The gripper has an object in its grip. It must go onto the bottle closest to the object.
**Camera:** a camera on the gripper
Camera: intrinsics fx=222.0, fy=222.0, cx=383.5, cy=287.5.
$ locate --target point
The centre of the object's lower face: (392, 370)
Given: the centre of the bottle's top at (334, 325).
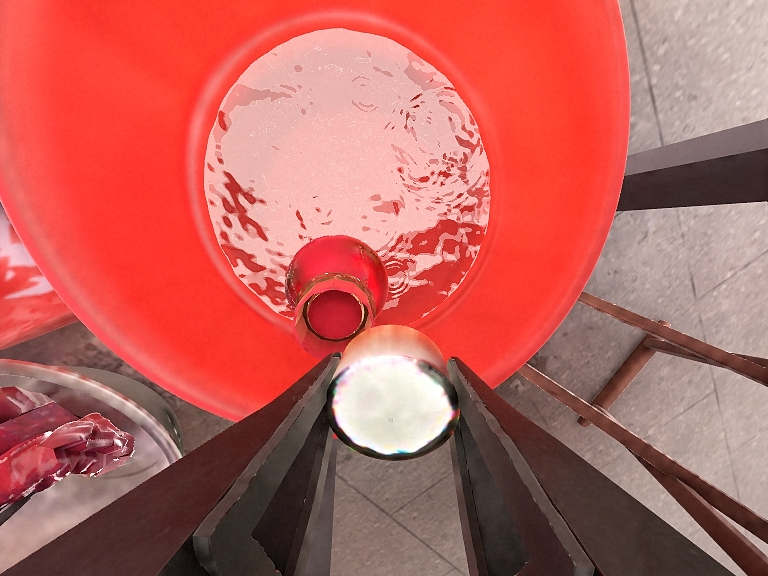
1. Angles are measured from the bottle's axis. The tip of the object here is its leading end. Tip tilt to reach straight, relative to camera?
2.1° away from the camera.
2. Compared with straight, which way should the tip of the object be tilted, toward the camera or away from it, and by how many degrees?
Away from the camera, 2.1°
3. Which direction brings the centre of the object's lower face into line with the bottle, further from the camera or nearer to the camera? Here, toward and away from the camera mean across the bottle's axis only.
nearer
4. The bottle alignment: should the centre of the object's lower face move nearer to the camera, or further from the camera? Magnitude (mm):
nearer, 15.2 mm
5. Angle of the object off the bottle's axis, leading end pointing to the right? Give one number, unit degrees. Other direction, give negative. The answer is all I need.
12.1
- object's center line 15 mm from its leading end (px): (391, 397)
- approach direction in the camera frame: [-0.15, -0.25, 0.96]
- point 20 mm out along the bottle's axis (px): (331, 346)
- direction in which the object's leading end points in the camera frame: [0.06, -0.30, 0.95]
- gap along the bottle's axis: 21.4 mm
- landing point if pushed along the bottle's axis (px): (384, 346)
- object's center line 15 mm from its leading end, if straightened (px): (399, 395)
